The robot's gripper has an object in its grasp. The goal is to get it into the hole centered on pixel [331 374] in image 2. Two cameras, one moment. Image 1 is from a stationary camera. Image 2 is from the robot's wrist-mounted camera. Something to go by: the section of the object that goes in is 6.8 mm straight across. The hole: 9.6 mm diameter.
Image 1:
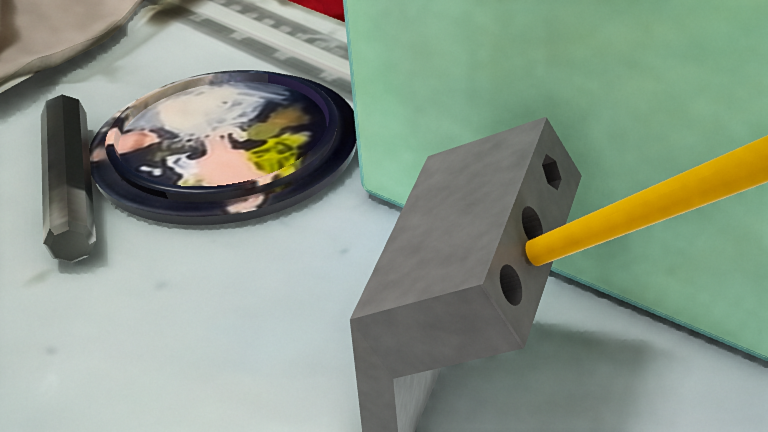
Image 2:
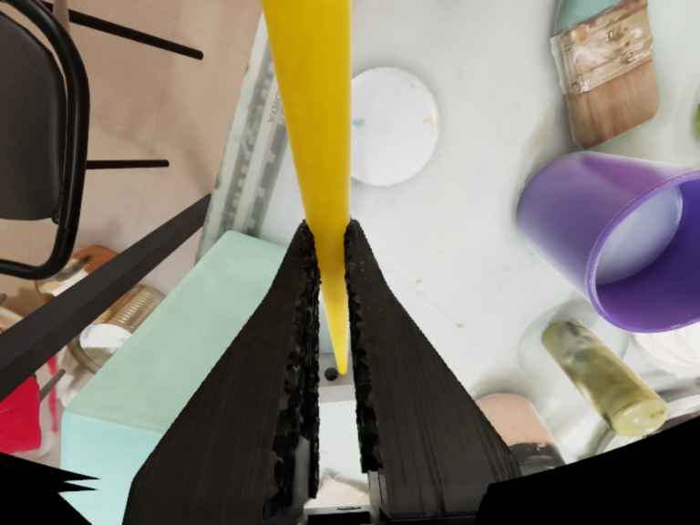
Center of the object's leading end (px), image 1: x=533, y=253
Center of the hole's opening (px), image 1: x=532, y=225
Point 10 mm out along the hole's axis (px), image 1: x=569, y=215
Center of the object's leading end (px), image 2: x=342, y=369
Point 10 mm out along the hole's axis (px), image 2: x=330, y=368
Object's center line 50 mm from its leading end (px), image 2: x=340, y=347
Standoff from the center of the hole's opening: 1 mm
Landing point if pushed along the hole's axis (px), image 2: x=342, y=370
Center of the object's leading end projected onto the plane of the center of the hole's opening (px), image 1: x=528, y=254
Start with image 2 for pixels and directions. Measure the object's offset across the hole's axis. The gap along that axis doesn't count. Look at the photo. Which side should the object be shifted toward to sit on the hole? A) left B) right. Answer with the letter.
A
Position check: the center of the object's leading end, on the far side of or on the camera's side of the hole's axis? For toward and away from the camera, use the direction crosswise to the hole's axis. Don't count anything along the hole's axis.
Far side
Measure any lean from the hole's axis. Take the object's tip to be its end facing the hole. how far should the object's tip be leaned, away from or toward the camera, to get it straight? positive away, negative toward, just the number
-6°
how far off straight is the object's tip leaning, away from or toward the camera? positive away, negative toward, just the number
+6°
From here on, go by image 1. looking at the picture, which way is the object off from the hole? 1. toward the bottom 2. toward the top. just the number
1
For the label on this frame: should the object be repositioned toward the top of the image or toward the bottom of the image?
Top
